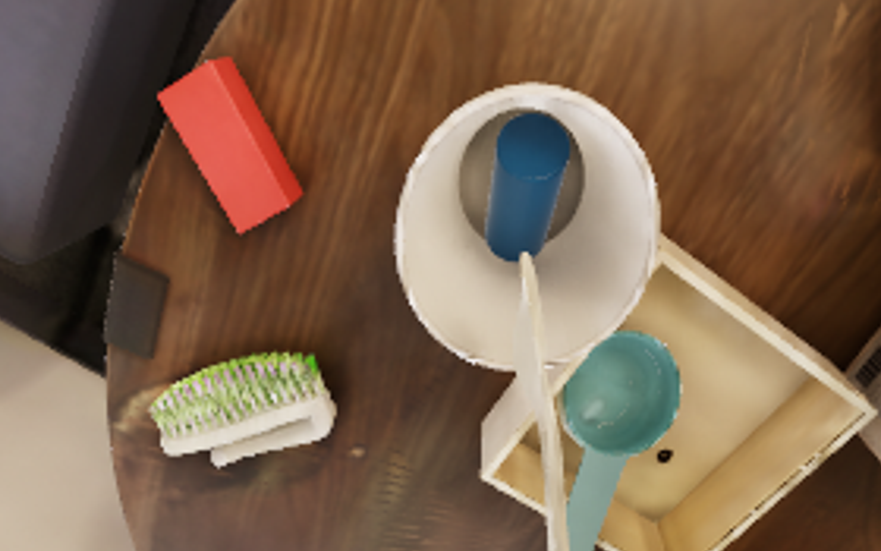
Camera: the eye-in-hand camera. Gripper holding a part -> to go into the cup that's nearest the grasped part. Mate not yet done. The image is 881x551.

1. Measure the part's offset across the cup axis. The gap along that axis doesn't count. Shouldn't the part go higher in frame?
Yes
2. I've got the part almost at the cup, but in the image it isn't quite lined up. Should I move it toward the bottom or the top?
top
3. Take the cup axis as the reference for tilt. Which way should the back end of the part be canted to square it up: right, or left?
It should be canted left.
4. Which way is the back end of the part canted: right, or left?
It's canted right.
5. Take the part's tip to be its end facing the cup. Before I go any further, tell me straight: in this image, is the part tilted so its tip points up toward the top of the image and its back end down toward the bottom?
Yes
